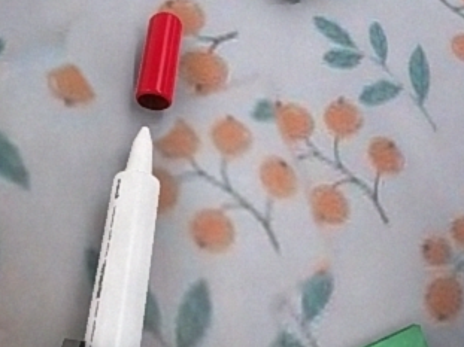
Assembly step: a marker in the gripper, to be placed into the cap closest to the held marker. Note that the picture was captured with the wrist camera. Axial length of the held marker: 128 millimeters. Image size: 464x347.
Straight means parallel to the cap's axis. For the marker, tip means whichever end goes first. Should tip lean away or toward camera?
toward
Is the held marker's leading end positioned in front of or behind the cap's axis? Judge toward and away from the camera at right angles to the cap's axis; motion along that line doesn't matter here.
In front
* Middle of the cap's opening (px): (153,102)
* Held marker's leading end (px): (145,128)
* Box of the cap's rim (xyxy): [137, 93, 169, 110]
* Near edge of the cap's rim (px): (154,94)
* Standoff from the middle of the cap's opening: 13 mm
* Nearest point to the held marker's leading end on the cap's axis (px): (148,131)
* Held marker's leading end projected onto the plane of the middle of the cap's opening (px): (149,99)
